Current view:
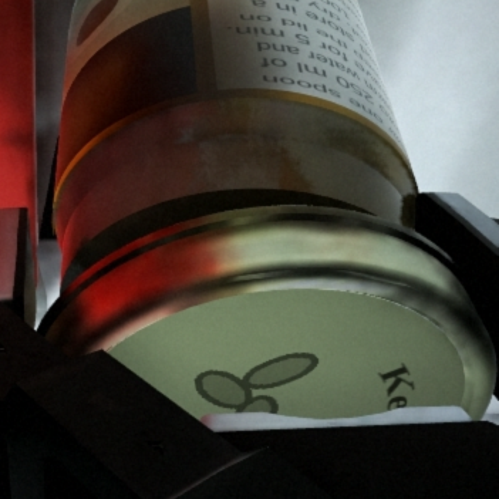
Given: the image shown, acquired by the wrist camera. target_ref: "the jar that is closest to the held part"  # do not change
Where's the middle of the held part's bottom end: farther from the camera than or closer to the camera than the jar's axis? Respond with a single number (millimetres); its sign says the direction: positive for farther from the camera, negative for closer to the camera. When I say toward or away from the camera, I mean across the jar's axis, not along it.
-4.9
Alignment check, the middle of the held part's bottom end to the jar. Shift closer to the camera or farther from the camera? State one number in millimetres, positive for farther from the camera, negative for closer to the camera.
4.9
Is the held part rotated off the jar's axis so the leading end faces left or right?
left
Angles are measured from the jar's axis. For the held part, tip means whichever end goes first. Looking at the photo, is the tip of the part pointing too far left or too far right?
It's pointing too far left.
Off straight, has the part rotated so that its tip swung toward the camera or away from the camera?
Away from the camera
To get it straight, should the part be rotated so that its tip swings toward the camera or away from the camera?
Toward the camera
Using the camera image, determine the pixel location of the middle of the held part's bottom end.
(246, 365)
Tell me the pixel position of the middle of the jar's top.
(237, 308)
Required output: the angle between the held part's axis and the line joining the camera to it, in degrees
55
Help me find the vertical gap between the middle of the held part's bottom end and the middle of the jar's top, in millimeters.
15.0
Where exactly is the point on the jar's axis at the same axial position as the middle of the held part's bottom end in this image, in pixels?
(245, 380)
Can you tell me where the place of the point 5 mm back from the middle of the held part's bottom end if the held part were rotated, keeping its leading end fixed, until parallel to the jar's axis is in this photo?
(249, 392)
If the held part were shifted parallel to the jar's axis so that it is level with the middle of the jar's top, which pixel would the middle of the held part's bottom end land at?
(238, 293)
